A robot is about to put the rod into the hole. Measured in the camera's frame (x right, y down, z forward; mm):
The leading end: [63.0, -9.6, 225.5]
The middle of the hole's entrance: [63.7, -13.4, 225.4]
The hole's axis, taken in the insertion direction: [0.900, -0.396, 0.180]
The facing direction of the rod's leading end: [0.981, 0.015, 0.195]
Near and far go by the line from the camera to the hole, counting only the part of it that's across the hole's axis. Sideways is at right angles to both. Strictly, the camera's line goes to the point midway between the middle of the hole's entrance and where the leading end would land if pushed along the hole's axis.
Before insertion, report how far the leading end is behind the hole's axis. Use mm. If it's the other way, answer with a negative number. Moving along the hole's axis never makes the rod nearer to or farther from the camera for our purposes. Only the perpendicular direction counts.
0.7
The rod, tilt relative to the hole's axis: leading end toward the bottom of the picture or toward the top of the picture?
Down
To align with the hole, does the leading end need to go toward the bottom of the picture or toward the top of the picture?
Up
